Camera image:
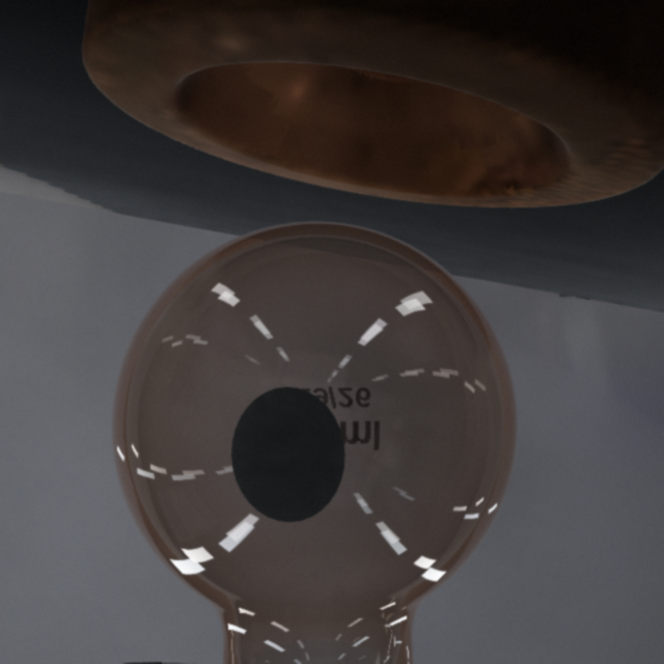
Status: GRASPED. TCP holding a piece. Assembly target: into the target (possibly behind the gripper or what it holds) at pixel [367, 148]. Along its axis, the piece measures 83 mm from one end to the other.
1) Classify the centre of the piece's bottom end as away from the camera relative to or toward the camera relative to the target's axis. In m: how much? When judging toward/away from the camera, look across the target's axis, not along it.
0.0069 m toward
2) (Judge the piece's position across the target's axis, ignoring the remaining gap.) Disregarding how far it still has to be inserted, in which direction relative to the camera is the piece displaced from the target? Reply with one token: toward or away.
toward
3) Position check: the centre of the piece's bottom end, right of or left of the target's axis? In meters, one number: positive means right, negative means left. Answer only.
-0.0054
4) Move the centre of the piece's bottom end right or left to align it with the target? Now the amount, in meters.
0.0054 m right
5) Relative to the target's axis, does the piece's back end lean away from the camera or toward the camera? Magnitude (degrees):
12 degrees toward
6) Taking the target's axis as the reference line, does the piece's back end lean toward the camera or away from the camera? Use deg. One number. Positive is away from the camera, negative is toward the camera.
-12
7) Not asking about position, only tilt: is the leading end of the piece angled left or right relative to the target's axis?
Left
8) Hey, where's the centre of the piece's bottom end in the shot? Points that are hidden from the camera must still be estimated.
[314, 231]
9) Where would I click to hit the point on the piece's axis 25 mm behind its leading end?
[316, 414]
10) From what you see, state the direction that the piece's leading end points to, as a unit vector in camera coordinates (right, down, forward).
[-0.01, -0.99, 0.14]
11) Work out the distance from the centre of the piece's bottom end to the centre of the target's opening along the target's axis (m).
0.0141
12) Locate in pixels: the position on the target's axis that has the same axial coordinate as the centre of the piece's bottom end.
[351, 242]
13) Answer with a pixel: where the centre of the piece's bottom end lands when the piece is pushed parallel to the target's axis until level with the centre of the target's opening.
[332, 128]
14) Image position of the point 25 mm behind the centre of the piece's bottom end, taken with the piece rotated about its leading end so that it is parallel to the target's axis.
[284, 407]
